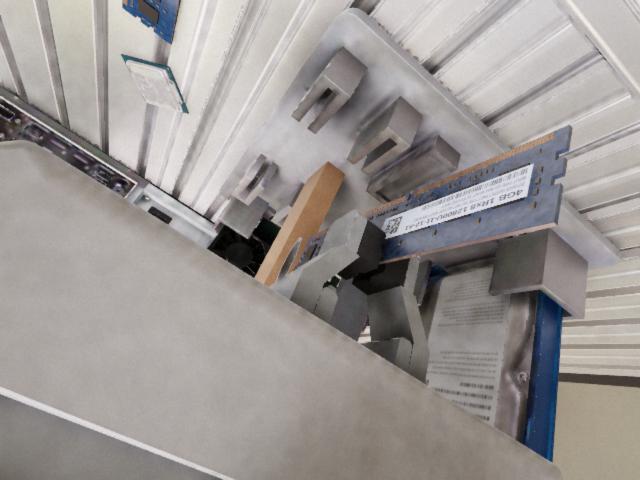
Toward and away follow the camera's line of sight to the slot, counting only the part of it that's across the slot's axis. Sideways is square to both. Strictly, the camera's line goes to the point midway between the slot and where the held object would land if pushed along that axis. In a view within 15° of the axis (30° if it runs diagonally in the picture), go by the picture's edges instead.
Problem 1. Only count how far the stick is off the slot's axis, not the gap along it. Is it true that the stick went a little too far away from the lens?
Yes
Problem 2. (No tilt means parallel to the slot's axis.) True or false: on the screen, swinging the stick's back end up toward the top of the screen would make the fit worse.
False
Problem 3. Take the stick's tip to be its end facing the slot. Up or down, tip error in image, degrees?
Up 4°
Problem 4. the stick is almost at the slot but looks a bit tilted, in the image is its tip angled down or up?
its tip is angled up.
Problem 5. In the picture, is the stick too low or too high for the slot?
It's too low in the picture.
